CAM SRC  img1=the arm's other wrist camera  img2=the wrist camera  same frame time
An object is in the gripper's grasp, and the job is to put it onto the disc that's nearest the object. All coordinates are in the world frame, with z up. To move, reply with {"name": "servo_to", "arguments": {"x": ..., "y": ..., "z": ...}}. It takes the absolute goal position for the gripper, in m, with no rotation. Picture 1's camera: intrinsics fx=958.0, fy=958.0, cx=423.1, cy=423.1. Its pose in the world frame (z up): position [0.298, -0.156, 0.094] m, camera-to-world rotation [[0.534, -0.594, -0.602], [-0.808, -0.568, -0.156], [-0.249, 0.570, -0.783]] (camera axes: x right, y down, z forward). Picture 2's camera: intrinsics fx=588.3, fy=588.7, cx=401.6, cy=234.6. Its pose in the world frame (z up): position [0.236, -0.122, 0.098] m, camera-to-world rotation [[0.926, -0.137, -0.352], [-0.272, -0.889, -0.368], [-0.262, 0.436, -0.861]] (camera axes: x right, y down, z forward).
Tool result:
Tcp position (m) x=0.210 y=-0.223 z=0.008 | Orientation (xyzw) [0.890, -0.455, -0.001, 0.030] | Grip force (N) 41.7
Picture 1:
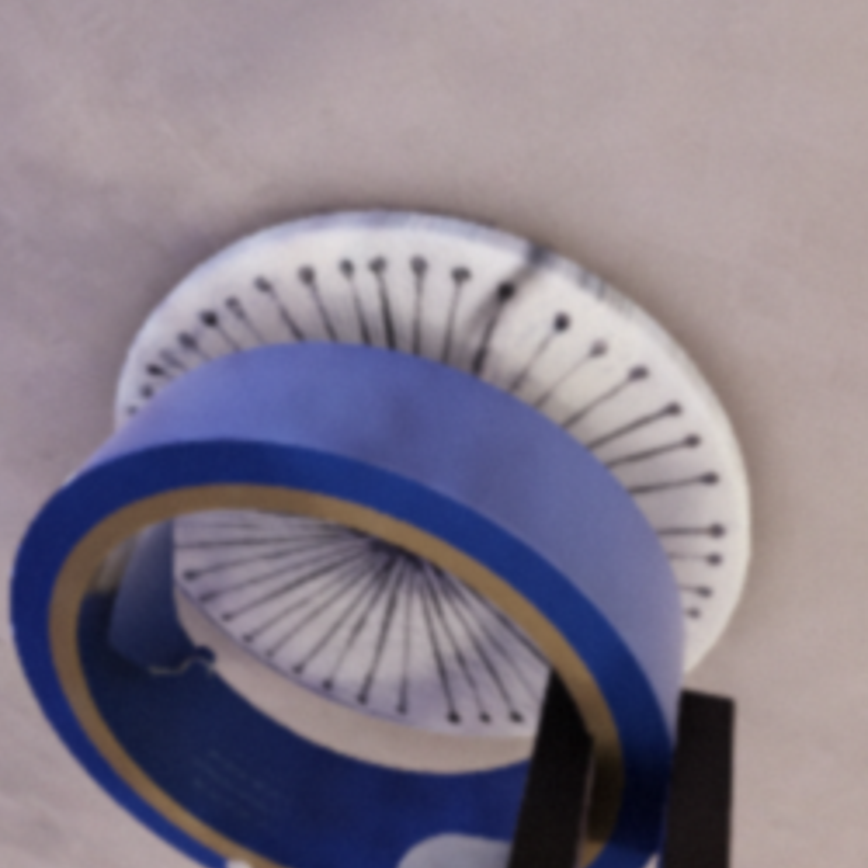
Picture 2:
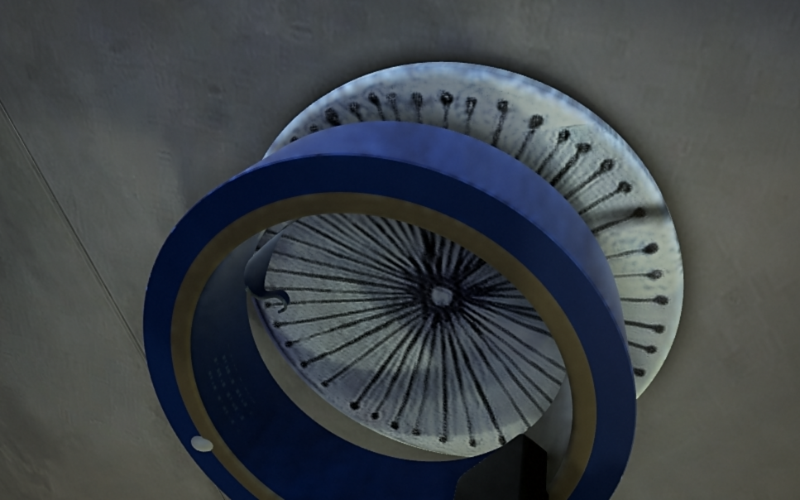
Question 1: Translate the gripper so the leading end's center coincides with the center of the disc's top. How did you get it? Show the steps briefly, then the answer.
Now at x=0.210 y=-0.223 z=0.008
Move by x=0.008 y=0.002 z=-0.011
x: 0.210 + 0.008 = 0.218
y: -0.223 + 0.002 = -0.221
z: 0.008 - 0.011 = -0.003
=> {"name": "servo_to", "arguments": {"x": 0.218, "y": -0.221, "z": -0.003}}
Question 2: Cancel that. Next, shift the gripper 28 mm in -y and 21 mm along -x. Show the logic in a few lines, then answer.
Now at x=0.210 y=-0.223 z=0.008
Move by x=-0.021 y=-0.028 z=0.000
x: 0.210 - 0.021 = 0.189
y: -0.223 - 0.028 = -0.251
z: 0.008 + 0.000 = 0.008
=> {"name": "servo_to", "arguments": {"x": 0.189, "y": -0.251, "z": 0.008}}
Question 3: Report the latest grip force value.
41.7 N
